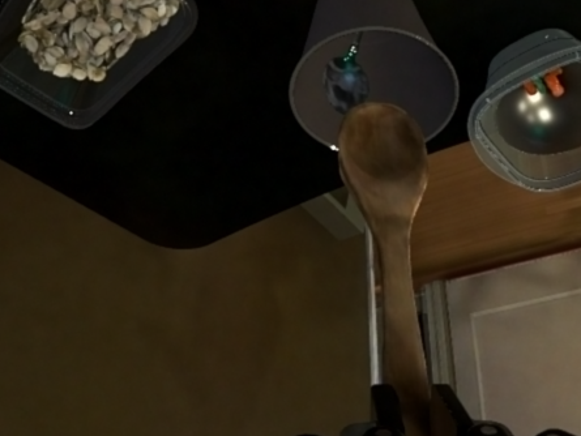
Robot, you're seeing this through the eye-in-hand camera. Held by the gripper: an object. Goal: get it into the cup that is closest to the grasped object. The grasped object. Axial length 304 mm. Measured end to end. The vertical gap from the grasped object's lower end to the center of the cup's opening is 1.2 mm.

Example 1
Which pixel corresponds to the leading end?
[377, 106]
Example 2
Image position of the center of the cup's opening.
[374, 99]
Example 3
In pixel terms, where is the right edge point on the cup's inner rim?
[456, 95]
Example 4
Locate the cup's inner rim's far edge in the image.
[380, 154]
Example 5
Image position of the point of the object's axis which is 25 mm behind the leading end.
[380, 132]
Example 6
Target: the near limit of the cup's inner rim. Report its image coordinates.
[367, 31]
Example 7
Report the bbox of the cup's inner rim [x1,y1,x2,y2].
[292, 31, 455, 154]
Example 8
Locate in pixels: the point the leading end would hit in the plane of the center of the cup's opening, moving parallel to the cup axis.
[377, 104]
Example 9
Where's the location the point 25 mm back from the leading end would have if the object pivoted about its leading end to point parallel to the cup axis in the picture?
[380, 134]
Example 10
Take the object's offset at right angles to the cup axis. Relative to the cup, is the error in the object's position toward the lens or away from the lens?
Away from the lens
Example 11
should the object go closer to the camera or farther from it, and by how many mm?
closer to the camera, 4 mm
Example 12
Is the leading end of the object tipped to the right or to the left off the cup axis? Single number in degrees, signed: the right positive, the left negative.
-1
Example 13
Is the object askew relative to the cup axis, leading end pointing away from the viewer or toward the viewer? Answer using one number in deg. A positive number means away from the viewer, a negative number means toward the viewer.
2
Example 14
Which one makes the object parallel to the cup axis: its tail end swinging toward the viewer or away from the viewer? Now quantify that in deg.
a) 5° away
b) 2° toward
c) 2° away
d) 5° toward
c
